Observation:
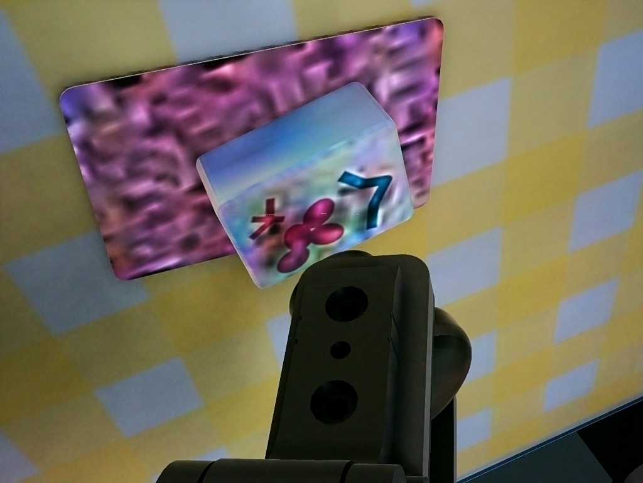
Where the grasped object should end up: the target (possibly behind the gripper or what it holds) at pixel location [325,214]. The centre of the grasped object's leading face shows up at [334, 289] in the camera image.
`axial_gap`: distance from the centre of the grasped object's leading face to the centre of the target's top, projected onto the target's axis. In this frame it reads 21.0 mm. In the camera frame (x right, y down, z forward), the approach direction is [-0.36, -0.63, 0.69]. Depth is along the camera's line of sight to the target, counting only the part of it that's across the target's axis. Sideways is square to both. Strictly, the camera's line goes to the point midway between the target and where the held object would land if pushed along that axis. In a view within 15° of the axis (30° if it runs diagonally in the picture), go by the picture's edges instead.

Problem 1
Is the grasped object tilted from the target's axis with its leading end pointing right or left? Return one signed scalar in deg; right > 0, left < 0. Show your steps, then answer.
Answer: Leading end at [334, 289]
10 mm back along its center line: [357, 323]
If it were straight, that would be at [354, 324]
The difference has a component of 3.8 px right
At about 5.19 px/mm, that's 3.8 / 5.19 = 0.7 mm
Its rear end leans asin(0.7 / 10) = 4° that way, so its leading end points left
Final answer: -4

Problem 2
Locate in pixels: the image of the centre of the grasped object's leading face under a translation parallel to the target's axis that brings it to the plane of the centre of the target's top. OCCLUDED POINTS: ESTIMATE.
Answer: [299, 225]

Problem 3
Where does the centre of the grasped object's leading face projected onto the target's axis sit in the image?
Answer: [362, 276]
